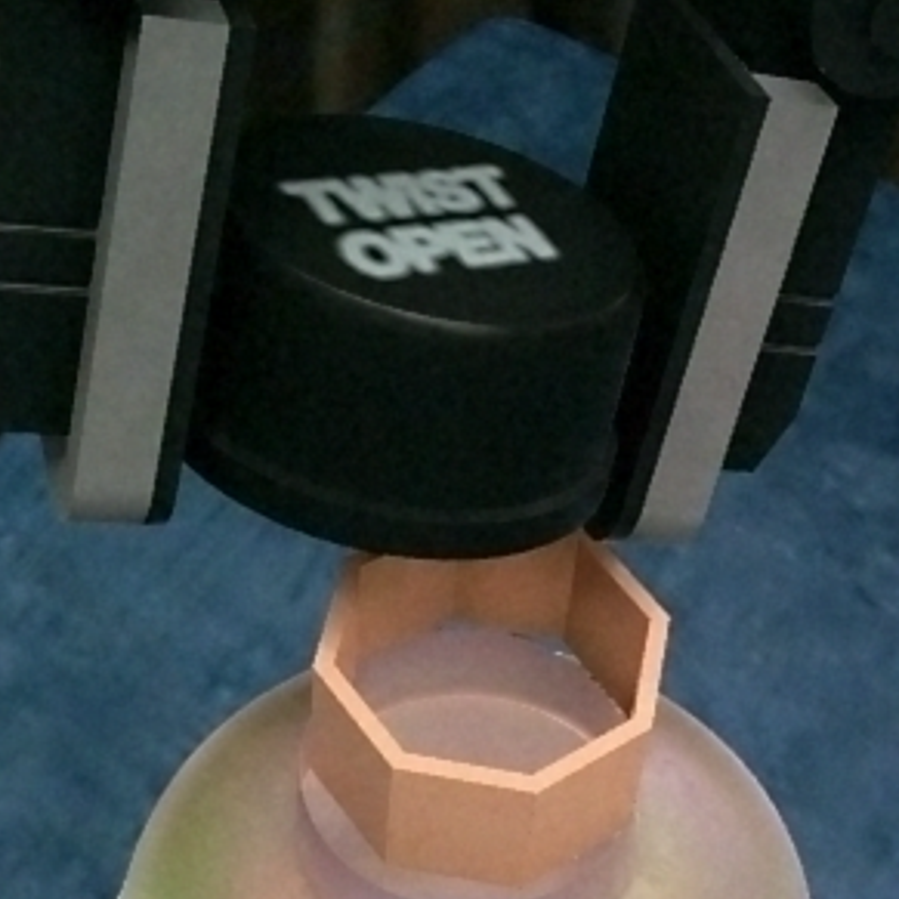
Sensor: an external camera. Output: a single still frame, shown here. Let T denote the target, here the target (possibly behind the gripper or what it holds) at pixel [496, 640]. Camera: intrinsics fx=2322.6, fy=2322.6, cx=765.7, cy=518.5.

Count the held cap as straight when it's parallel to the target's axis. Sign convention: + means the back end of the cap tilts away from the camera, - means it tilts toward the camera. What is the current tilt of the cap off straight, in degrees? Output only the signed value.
+17

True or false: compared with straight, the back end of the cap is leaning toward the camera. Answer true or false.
false

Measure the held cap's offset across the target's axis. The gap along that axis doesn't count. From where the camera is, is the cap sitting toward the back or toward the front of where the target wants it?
back

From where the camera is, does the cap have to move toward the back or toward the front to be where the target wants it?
front

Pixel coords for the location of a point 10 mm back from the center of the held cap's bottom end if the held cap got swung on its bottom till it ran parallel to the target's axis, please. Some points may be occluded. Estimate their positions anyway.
x=391, y=326

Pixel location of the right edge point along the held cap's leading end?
x=608, y=473

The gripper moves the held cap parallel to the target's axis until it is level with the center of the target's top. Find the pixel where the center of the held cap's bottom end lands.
x=376, y=571

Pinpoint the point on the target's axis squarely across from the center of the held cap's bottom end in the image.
x=514, y=497

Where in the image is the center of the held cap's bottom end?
x=385, y=424

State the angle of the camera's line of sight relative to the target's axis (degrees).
37

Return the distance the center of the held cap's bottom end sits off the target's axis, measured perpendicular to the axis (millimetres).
11.1
